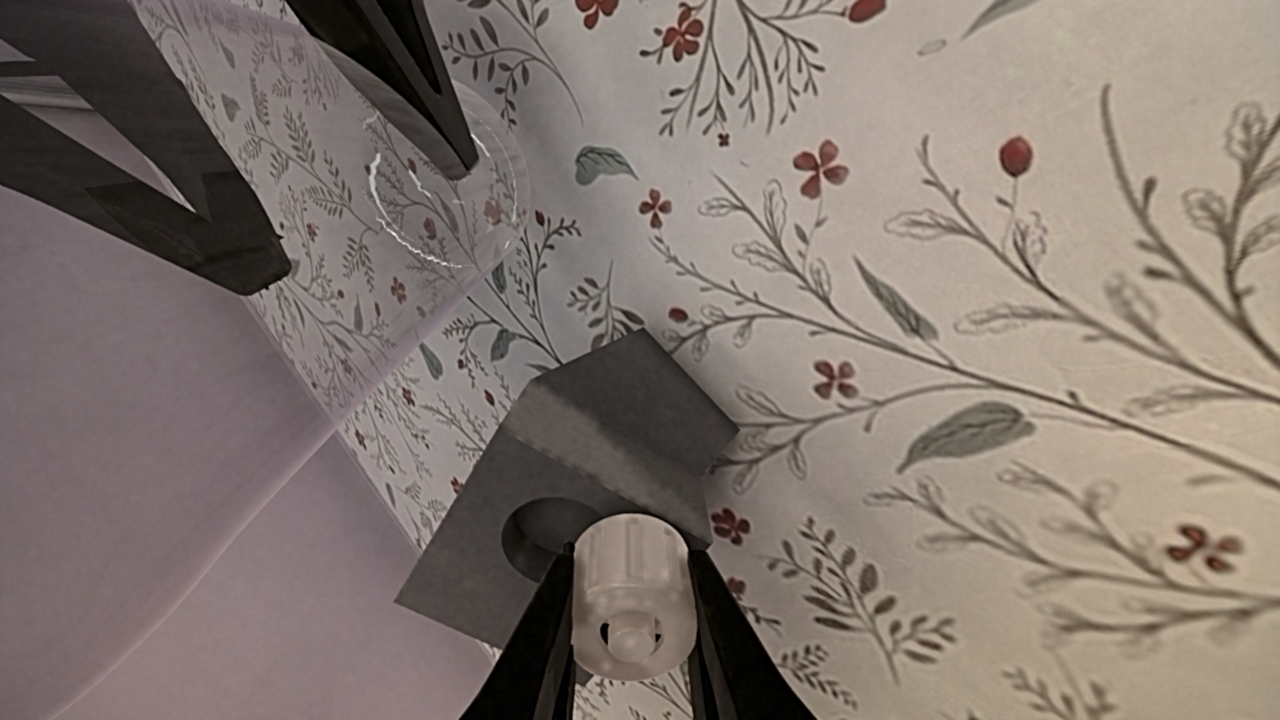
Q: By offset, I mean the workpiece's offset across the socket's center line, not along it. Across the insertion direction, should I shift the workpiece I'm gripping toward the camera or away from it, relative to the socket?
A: I should shift it away from the camera.
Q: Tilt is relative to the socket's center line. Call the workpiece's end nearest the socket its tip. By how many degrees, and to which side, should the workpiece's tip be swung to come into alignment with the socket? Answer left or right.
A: 3 degrees, right
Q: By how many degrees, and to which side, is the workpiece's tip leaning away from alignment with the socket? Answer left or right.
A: 3 degrees, left
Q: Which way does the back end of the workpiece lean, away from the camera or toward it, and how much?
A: Toward the camera, 2 degrees.
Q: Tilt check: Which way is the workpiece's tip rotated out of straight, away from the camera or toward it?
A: The tip is rotated 2° away from the camera.
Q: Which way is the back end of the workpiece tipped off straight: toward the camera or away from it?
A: The back end is tipped toward the camera.
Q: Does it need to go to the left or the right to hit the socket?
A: left
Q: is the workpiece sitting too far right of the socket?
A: yes
